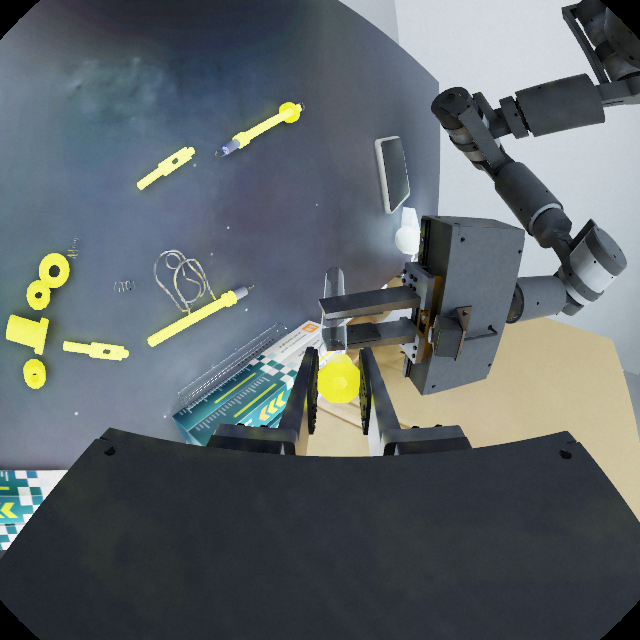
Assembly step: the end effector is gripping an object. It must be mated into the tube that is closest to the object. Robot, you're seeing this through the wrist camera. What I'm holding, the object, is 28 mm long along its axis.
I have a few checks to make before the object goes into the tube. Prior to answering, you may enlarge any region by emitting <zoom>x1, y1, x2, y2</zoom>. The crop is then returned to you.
<zoom>260, 290, 380, 410</zoom>
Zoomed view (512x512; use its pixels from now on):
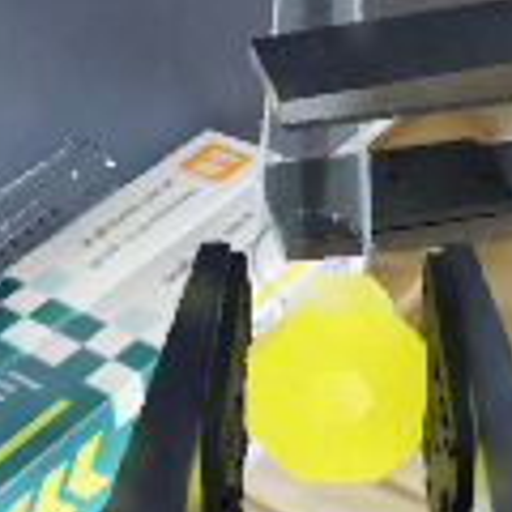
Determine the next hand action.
Tilt the object's tail end 17° away from the camera, pivoting on its leading end. Move the object 4 mm left. Then slide it straight in.
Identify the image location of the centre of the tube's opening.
[311, 261]
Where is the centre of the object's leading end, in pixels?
[338, 319]
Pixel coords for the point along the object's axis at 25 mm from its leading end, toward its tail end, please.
[339, 388]
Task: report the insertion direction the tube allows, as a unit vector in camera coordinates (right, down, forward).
[0.05, -0.49, 0.87]
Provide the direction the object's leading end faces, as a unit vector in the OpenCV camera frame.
[0.06, -0.20, 0.98]
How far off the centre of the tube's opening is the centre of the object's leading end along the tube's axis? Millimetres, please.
15 mm
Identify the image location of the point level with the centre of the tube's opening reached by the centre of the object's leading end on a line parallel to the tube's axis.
[338, 261]
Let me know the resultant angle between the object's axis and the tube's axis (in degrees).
17°
